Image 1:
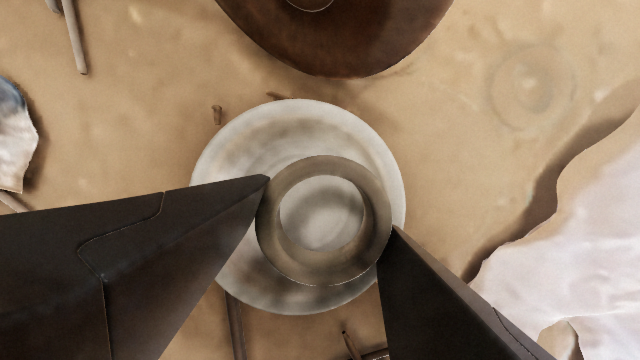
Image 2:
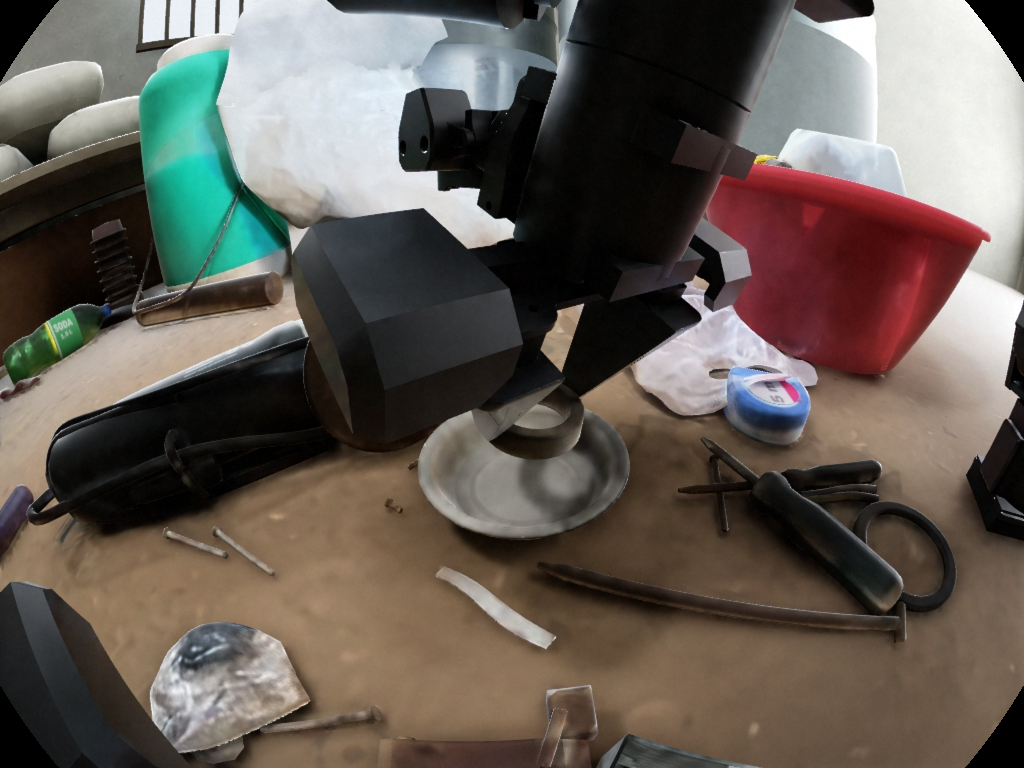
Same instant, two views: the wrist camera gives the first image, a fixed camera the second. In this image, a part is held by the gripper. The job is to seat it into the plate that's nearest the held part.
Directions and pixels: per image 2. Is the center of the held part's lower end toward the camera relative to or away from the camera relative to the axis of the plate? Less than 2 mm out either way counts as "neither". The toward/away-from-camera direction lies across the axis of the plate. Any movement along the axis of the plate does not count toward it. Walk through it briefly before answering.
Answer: Leading end at (530, 425), plate at (523, 453)
Gap along the axis ≈ 10.3 mm
Pushed straight in, it lands at (531, 442)
Its miss has a component of 10.8 px away from the camera
Scale that way ≈ 1.26 px/mm
Offset = 10.8 / 1.26 = 8.6 mm
So: away
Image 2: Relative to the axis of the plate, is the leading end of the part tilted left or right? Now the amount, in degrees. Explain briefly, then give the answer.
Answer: Leading end at (530, 425)
10 mm back along its center line: (532, 409)
If it were straight, that would be at (530, 409)
The difference has a component of 2.3 px right
At about 2.08 px/mm, that's 2.3 / 2.08 = 1.1 mm
Its rear end leans asin(1.1 / 10) = 6° that way, so its leading end points left
So: left, 6 degrees
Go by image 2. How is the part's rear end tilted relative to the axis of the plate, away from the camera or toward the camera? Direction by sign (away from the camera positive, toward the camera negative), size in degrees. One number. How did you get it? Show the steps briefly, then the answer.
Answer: If it were straight, the part would be seen about 54° from end-on
It's seen about 50° from end-on
Its rear end leans 54 - 50 = 4° toward the camera, so its leading end points away from the camera
So: -4
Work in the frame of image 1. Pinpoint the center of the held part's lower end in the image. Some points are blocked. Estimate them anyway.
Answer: (322, 212)
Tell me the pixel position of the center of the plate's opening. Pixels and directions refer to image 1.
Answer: (300, 209)
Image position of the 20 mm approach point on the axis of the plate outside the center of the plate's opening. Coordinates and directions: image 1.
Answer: (298, 219)
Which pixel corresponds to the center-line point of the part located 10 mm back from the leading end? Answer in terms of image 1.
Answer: (324, 221)
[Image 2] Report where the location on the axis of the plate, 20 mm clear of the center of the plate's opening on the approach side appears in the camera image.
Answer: (521, 420)
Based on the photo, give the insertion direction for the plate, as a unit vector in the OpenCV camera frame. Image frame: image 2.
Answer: [0.05, 0.86, 0.50]
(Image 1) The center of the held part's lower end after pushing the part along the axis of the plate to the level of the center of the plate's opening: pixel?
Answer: (320, 207)
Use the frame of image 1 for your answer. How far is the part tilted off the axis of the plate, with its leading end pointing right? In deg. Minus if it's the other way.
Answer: 0
